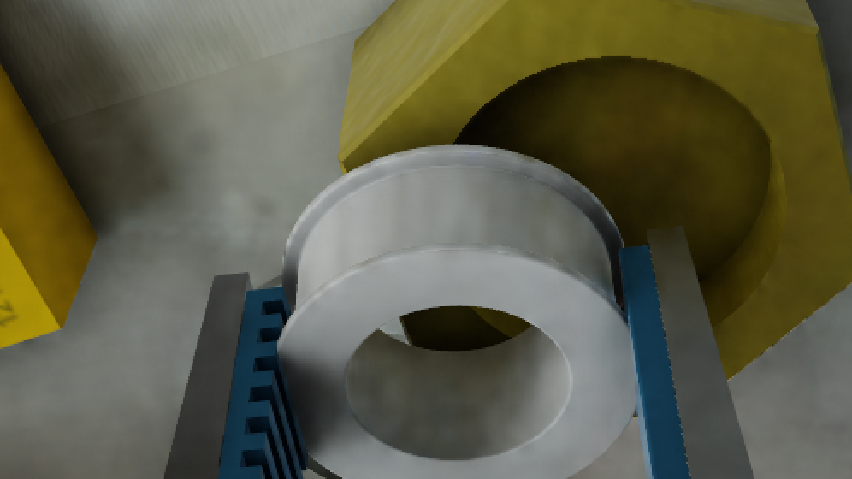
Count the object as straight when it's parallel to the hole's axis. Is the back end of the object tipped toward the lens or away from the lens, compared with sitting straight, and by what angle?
Away from the lens, 11°
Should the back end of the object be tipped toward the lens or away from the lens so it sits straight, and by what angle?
Toward the lens, 11°
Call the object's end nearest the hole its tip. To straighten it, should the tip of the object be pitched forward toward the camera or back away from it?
The tip should be pitched back away from the camera.
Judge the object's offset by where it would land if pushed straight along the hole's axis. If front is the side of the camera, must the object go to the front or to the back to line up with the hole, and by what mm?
To the front, 3.9 mm.
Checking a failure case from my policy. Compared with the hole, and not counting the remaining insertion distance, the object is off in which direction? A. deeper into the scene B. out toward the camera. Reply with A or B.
A
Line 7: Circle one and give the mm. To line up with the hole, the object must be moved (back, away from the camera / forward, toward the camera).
Forward, toward the camera, 3.9 mm
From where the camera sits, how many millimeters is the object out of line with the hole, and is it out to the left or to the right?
16.8 mm, to the left
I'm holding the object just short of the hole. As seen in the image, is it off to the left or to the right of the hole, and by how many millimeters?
To the left, 16.8 mm
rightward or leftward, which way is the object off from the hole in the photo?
leftward
